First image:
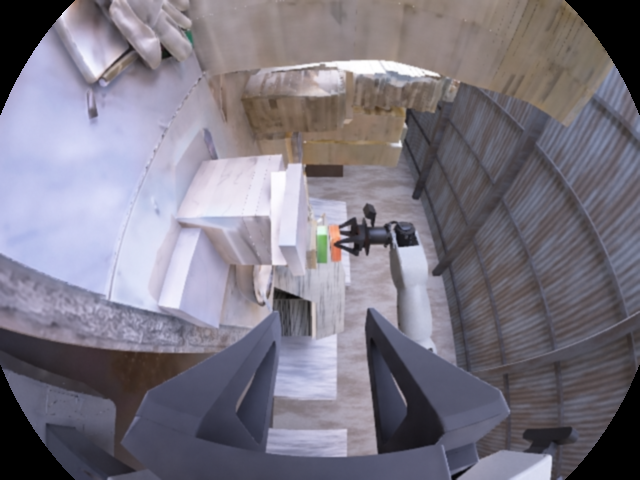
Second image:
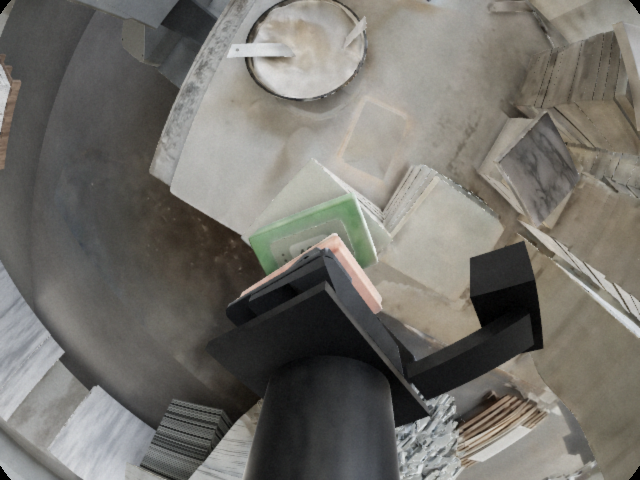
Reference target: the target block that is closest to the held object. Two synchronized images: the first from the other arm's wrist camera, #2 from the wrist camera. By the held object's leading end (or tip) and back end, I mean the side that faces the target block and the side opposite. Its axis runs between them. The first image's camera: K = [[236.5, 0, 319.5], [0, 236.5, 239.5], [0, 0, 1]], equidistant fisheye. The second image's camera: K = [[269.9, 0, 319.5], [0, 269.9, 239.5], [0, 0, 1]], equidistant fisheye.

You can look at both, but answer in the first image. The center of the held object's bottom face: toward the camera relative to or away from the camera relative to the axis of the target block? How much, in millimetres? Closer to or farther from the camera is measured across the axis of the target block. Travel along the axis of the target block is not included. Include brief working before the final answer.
The first image: leading end at (329, 244), target block at (327, 244)
The second image: leading end at (307, 291), target block at (312, 251)
Let g be the gap along the axis, d the offset away from the first image's camera, and s the offset downward in the first image
s ≈ -1.2 mm
In the first image it looks 8.2 mm out along the axis: 1.0 g = 8.2
In the second image it looks 32.4 mm out along the axis: 0.4 g + 0.9 d + 0.18 s = 32.4
Solving: g = 8.2 mm, d = 32.6 mm
=> away, 32.6 mm

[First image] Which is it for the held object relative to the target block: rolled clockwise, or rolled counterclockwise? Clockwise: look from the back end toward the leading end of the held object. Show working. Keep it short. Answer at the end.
Across its leading end, its midline runs from (328, 231) to (330, 255)
Matched to the target block, that would run from (328, 229) to (331, 257)
So it's rolled about 13° counterclockwise
=> counterclockwise

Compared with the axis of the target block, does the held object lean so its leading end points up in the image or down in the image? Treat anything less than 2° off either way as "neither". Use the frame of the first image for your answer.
down
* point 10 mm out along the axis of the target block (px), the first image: (330, 244)
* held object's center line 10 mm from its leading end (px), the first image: (333, 243)
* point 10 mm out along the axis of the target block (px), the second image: (310, 256)
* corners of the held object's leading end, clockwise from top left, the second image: (241, 292), (335, 231), (375, 289), (286, 338)
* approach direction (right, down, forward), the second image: [0.10, -0.34, 0.94]
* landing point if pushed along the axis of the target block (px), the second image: (309, 286)
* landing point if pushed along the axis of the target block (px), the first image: (327, 244)
